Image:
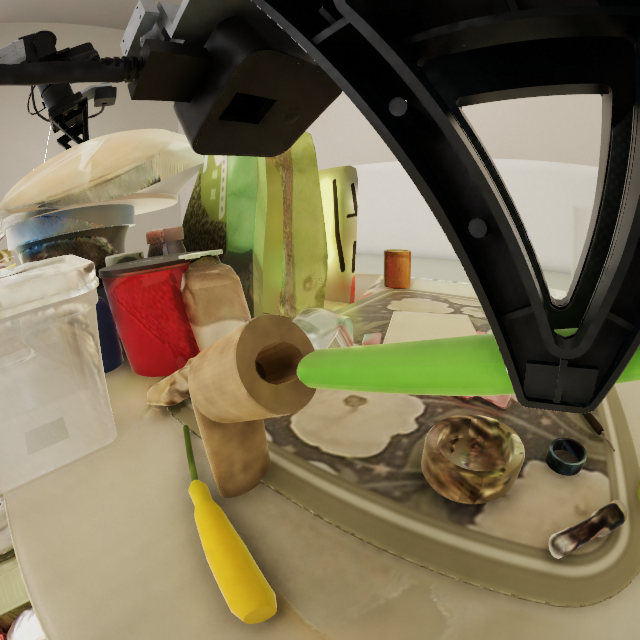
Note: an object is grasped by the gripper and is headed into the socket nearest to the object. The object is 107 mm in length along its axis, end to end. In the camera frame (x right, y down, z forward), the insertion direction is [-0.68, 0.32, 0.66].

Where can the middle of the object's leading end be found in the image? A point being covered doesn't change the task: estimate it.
(311, 368)

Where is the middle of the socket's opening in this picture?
(281, 362)

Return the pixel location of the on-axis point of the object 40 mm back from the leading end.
(450, 365)

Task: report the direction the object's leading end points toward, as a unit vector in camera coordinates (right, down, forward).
[-0.73, 0.10, 0.67]

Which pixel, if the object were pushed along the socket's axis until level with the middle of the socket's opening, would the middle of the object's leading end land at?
(294, 373)

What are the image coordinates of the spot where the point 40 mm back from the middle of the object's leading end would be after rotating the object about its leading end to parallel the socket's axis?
(440, 323)

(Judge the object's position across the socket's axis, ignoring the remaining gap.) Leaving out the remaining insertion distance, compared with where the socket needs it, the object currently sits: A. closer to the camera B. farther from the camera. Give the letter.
B

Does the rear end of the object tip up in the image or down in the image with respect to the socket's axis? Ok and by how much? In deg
down, 13°

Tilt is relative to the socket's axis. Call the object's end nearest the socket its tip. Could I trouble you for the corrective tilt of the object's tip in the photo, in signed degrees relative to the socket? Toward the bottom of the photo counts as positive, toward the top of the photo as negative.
+13°

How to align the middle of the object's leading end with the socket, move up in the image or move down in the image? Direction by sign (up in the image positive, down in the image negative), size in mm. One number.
+4

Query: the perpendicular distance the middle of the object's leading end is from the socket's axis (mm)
6 mm

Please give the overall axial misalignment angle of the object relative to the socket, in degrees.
13°
